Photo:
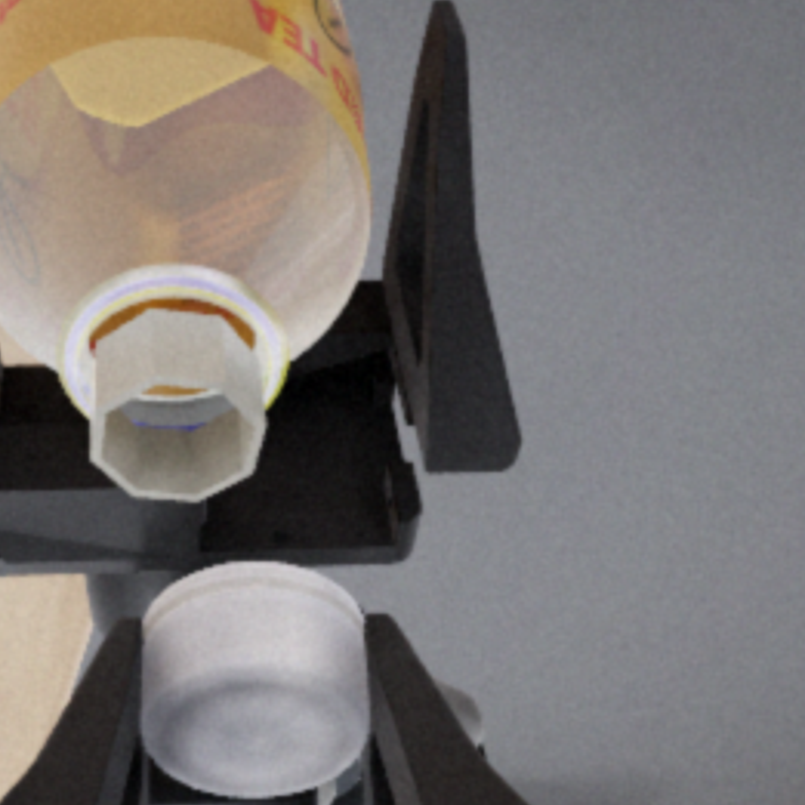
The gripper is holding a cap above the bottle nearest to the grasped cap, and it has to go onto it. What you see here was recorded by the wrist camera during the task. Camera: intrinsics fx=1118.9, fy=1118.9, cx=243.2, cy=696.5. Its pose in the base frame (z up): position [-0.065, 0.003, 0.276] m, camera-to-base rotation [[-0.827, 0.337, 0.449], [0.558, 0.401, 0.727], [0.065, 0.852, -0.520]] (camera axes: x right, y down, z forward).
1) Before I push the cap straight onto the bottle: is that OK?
Not yet. Tilt the cap's back end 3° to the right and 7° further from the camera, pivoting on its leading end. Move the cap 8.3 mm to the left and 13.5 mm nearer to the camera. Then guide it straight on.

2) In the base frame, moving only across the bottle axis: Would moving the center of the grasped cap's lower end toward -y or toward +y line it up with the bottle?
-y

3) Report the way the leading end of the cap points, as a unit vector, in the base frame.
[0.02, 0.12, -0.99]

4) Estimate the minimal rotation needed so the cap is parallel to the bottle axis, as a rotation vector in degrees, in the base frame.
[-7, 1, 0]
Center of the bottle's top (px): (177, 443)
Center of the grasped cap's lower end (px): (253, 641)
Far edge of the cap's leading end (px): (255, 709)
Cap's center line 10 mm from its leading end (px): (254, 701)
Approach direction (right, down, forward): [-0.07, -0.85, 0.52]
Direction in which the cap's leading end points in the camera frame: [-0.01, -0.79, 0.61]
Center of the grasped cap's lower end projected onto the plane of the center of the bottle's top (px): (242, 506)
